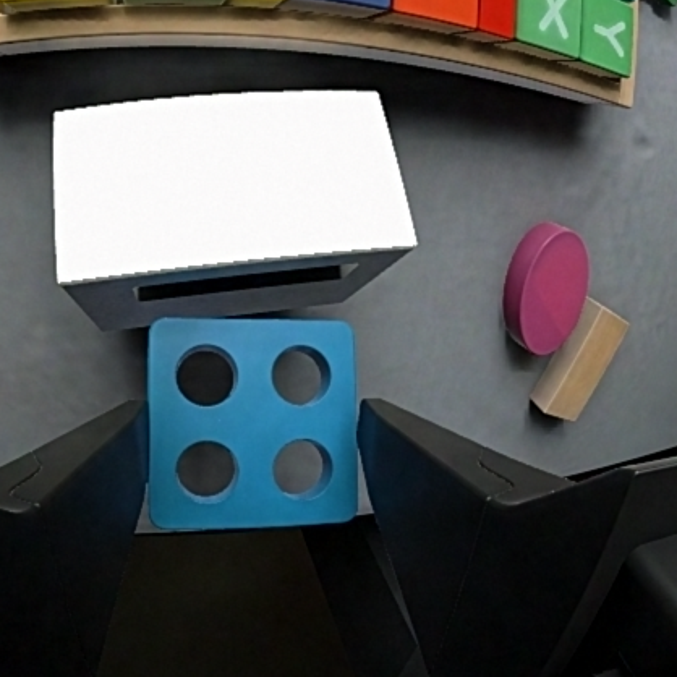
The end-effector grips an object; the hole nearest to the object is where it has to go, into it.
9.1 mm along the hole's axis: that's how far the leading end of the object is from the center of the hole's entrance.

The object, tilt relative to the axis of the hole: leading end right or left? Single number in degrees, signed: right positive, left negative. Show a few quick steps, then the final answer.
Leading end at (251, 322)
30 mm back along its center line: (253, 460)
If it were straight, that would be at (271, 458)
The difference has a component of 18.6 px left
At about 4.65 px/mm, that's 18.6 / 4.65 = 4.0 mm
Its back end leans asin(4.0 / 30) = 8° that way, so its leading end points right
Answer: 8
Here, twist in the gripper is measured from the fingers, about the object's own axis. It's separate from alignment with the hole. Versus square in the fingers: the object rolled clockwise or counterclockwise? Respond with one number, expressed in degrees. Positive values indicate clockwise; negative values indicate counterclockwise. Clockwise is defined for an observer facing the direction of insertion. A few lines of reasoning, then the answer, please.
Across its leading end, its midline runs from (152, 321) to (345, 323)
Square in the fingers, that would run from (154, 323) to (348, 321)
So it's rolled about 6° clockwise
Answer: 6
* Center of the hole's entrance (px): (246, 282)
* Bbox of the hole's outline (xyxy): [132, 263, 360, 302]
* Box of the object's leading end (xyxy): [151, 317, 351, 327]
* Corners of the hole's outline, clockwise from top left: (132, 287), (360, 263), (342, 279), (138, 302)
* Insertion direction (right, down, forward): [-0.14, -0.98, 0.15]
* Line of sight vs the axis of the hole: 76°
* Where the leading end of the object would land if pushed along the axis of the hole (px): (245, 282)
